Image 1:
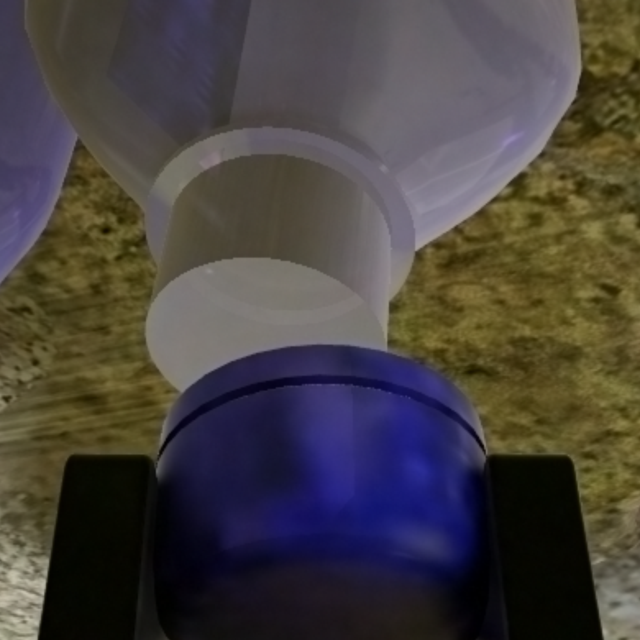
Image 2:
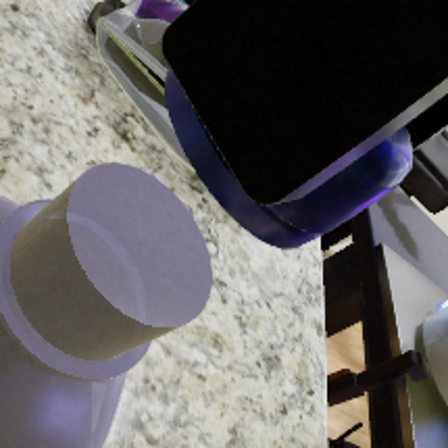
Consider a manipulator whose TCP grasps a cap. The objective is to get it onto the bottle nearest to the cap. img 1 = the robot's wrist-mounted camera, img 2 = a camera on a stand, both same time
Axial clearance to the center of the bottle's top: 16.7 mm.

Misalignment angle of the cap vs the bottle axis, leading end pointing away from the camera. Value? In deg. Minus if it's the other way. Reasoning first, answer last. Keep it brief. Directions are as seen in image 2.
Leading end at (243, 149)
10 mm back along its center line: (301, 109)
If it were straight, that would be at (298, 107)
The difference has a component of 1.9 px further from the camera
At about 2.6 px/mm, that's 1.9 / 2.6 = 0.7 mm
Its rear end leans asin(0.7 / 10) = 4° that way, so its leading end points nearer to the camera
Answer: -4
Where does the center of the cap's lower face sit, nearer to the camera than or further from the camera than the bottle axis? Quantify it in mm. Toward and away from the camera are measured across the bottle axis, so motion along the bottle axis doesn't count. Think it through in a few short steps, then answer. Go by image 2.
Image 2: leading end at (243, 149), bottle at (146, 241)
Image 1: leading end at (322, 451), bottle at (265, 348)
Let g be the gap along the axis, d the offset away from image 2's camera, and s the offset downward in image 2
s ≈ -2.3 mm
In image 2 it looks 18.0 mm out along the axis: 0.76 g + 0.65 d + 0.01 s = 18.0
In image 1 it looks 6.7 mm across the axis (right is positive): 0.93 d + 0.37 s = 6.7
Solving: g = 16.8 mm, d = 8.1 mm
Answer: 8.1 mm further
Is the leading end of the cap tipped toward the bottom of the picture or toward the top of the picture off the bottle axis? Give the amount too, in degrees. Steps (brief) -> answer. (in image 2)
Leading end at (243, 149)
10 mm back along its center line: (301, 109)
If it were straight, that would be at (298, 107)
The difference has a component of 3.3 px toward the bottom of the picture
At about 7.67 px/mm, that's 3.3 / 7.67 = 0.4 mm
Its rear end leans asin(0.4 / 10) = 2° that way, so its leading end points toward the top of the picture
Answer: 2 degrees up
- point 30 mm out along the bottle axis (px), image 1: (231, 589)
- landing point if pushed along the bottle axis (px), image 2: (165, 208)
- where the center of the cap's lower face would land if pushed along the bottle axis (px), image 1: (334, 325)
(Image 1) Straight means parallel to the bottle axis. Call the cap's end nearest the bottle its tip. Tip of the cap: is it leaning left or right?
Left.
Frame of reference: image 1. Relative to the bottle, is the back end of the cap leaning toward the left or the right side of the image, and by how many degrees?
Toward the right side, 5 degrees
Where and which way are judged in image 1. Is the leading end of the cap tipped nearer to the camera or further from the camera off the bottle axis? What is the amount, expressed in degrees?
1 degree nearer
